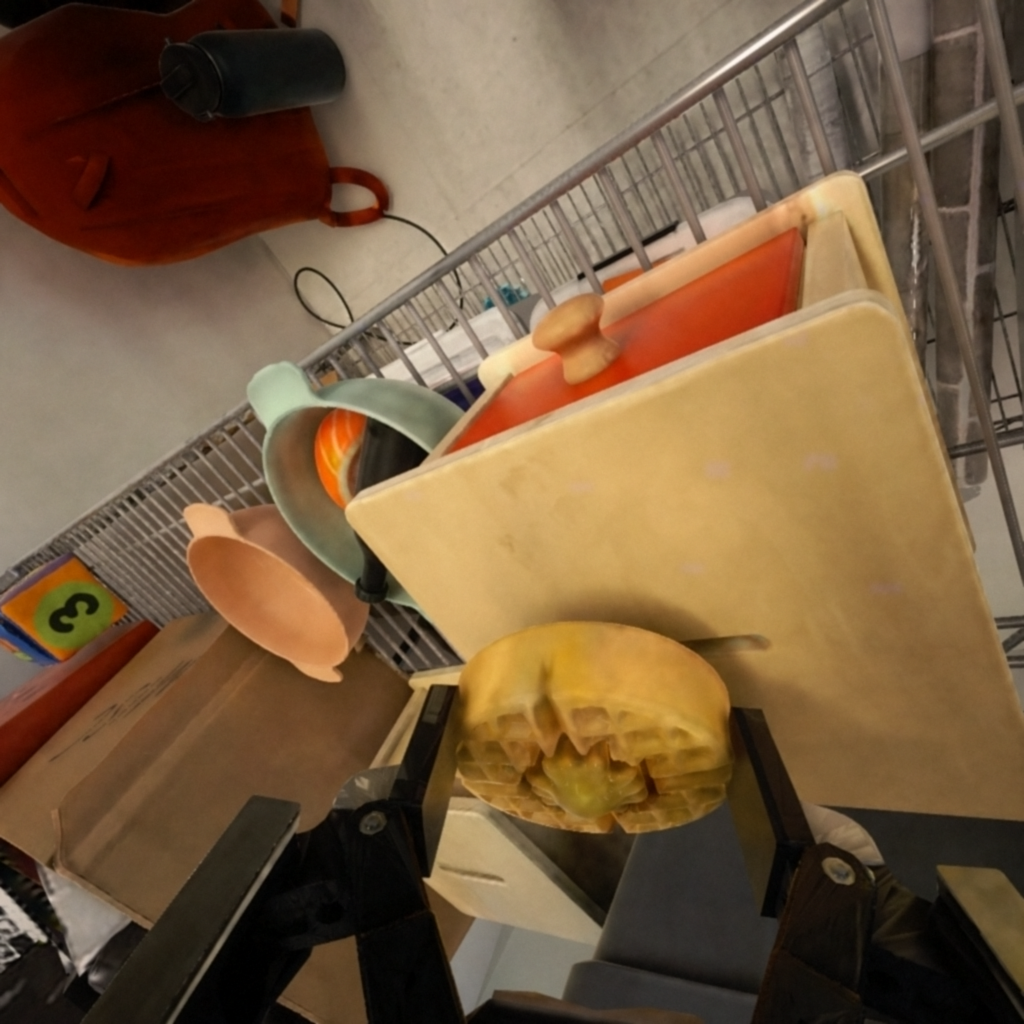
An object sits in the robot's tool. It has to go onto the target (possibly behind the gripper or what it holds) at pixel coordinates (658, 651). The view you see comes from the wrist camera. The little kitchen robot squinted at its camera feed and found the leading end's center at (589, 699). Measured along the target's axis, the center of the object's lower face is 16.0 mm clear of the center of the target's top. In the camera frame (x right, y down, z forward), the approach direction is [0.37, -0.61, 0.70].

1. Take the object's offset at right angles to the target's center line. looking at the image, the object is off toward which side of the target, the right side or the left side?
the left side
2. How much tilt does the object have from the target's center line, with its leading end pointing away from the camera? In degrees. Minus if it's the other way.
1
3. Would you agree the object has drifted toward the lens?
No
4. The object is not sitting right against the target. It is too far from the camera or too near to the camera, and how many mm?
Too far from the camera, by 10.0 mm.
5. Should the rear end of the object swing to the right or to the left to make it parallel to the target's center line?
Left
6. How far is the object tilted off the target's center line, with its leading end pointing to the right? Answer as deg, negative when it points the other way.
-15
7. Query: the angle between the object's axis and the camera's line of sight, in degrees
58
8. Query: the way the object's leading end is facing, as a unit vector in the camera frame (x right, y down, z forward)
[0.12, -0.65, 0.75]
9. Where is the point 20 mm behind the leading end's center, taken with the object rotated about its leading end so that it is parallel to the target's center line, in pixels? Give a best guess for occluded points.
(567, 764)
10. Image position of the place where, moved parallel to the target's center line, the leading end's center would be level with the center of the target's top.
(604, 654)
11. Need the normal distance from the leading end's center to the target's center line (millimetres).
17.6
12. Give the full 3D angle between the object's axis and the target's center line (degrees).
15
